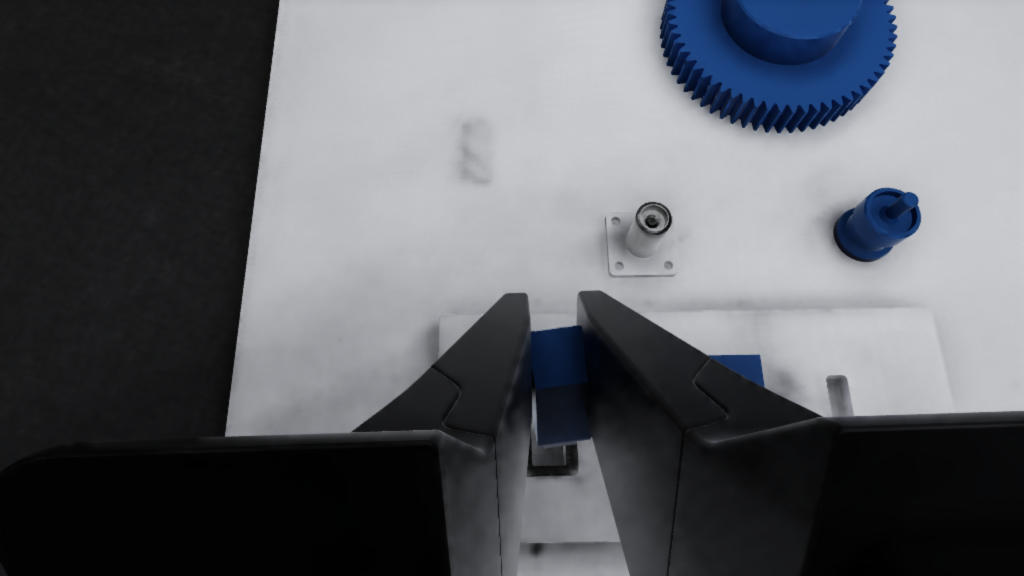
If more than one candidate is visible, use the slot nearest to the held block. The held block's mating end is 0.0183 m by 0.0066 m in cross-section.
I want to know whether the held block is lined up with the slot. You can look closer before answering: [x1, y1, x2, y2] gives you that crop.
[440, 290, 650, 500]
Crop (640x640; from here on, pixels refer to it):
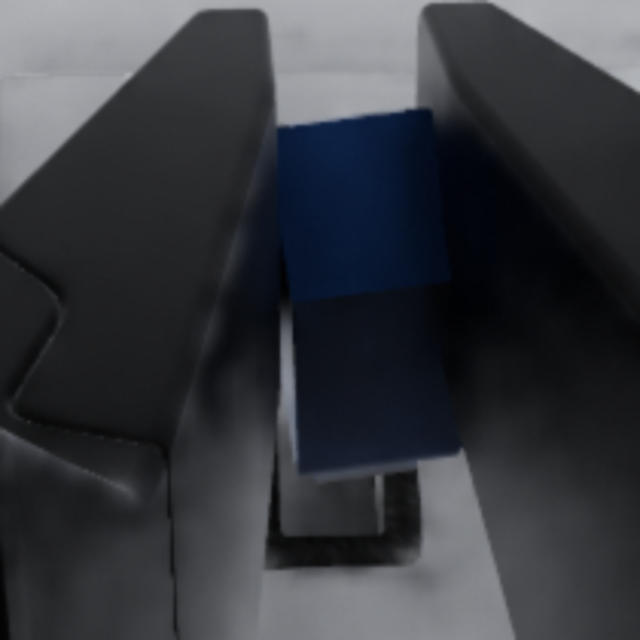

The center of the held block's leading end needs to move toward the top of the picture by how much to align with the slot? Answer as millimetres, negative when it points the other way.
-2.1

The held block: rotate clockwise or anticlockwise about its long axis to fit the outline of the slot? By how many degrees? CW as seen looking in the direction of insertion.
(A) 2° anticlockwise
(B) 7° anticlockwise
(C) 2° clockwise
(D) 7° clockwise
D

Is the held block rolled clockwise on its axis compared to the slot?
no

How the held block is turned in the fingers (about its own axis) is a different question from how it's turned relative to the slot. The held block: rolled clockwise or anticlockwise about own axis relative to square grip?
anticlockwise

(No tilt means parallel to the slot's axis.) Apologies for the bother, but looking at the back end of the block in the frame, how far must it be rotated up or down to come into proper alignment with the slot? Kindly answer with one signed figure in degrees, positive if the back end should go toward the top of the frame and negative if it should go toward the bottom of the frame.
-7°

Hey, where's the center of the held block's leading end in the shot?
[342, 335]

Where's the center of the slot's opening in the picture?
[328, 398]

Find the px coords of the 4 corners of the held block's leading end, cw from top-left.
[271, 209], [369, 196], [417, 469], [313, 484]

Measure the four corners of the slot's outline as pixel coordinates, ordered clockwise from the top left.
[273, 266], [375, 265], [386, 535], [279, 537]

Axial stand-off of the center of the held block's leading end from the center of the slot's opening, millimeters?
Can't tell exactly when looking along the axis: roughly 10 to 26 mm. A look from the side would help.

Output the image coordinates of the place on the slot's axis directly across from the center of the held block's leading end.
[341, 368]

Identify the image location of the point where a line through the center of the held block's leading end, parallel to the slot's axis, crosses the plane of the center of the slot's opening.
[329, 368]

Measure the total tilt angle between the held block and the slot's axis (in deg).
7°
